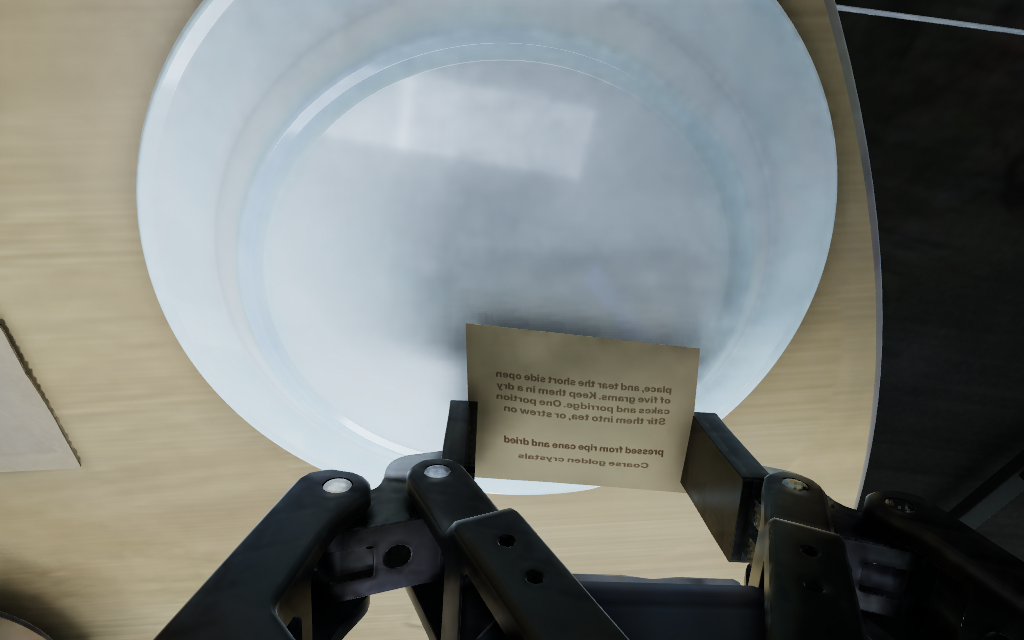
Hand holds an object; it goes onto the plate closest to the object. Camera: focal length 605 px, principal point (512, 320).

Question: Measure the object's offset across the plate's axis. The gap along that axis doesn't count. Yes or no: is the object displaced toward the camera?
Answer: No
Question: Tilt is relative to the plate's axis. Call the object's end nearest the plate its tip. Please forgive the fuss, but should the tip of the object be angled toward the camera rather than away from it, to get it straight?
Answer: Yes
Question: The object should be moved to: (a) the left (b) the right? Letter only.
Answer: a
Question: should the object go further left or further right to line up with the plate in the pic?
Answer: further left
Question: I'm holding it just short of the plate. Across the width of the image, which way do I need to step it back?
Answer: To the left.
